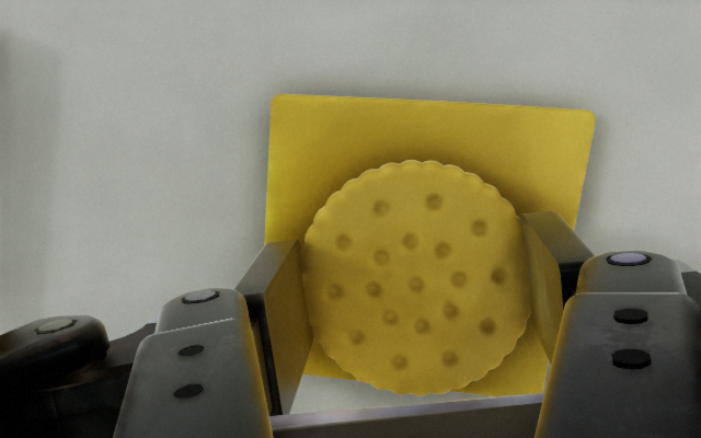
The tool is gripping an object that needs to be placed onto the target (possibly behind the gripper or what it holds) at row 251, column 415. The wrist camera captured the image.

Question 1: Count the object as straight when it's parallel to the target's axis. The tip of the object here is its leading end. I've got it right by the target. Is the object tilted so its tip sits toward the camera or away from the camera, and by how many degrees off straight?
Tip away from the camera, 3°

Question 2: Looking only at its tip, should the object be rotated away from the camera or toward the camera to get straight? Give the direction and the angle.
Toward the camera, 3°

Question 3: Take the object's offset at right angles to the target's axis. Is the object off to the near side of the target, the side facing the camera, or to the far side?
far

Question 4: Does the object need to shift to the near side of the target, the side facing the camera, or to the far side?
near

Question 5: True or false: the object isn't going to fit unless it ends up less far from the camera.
True
